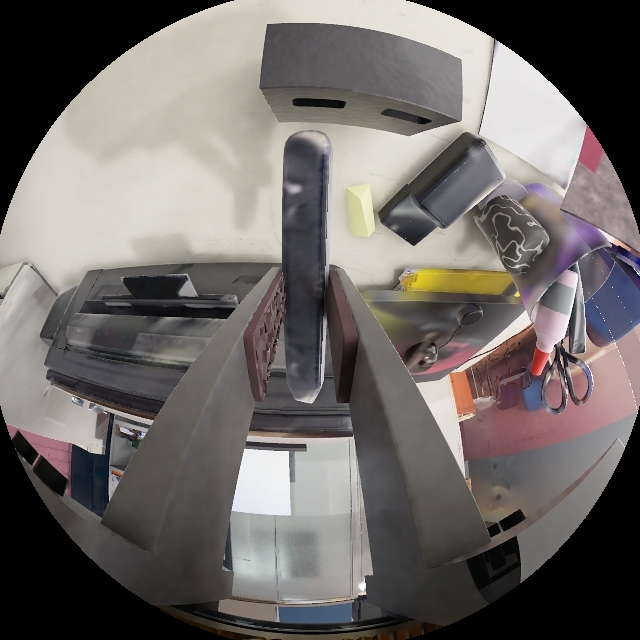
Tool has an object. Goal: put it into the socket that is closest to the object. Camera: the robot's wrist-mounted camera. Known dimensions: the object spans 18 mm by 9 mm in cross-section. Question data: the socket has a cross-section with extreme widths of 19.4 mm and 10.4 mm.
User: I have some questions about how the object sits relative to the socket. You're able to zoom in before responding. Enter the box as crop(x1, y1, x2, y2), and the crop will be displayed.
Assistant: crop(180, 70, 420, 310)
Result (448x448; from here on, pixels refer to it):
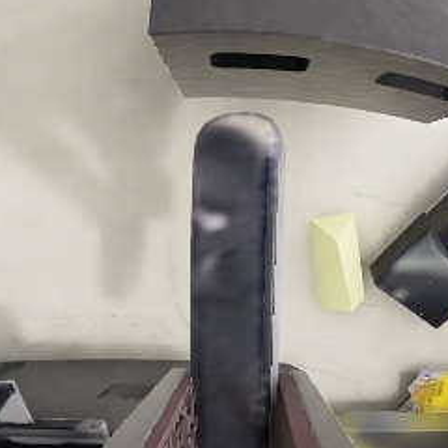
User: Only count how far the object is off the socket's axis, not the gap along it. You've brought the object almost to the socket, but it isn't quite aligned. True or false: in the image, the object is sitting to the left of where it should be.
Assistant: True
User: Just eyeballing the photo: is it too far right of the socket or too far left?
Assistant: It's too far left.
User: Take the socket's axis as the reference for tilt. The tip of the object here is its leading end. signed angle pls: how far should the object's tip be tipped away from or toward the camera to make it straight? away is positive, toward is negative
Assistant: -10°
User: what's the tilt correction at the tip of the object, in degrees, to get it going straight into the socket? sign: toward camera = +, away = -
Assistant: +10°
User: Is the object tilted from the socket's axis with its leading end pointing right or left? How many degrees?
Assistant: left, 1 degree
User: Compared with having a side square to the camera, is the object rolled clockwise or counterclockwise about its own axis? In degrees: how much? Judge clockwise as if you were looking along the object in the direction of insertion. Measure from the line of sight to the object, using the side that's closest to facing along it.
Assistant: counterclockwise, 17 degrees
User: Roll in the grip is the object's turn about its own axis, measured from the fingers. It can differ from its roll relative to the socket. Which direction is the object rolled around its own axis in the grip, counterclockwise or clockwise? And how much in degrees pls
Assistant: counterclockwise, 15 degrees
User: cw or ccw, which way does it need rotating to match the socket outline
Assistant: cw
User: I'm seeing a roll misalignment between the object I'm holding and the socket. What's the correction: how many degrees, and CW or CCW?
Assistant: 17° CW
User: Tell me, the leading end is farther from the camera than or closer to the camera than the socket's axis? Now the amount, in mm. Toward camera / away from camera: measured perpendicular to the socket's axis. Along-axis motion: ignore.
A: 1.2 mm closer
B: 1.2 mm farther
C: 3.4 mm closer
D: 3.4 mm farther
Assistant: D
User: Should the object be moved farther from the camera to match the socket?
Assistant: No
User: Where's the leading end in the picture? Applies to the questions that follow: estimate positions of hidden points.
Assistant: (241, 117)
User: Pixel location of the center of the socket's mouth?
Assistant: (259, 61)
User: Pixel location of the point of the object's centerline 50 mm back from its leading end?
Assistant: (234, 345)
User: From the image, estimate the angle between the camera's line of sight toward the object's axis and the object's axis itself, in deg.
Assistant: 68 degrees
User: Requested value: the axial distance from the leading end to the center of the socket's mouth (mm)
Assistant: 12.3 mm
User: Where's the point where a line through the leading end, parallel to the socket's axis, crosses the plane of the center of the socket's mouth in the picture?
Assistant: (244, 66)
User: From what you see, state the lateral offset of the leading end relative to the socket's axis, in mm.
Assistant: 4.5 mm
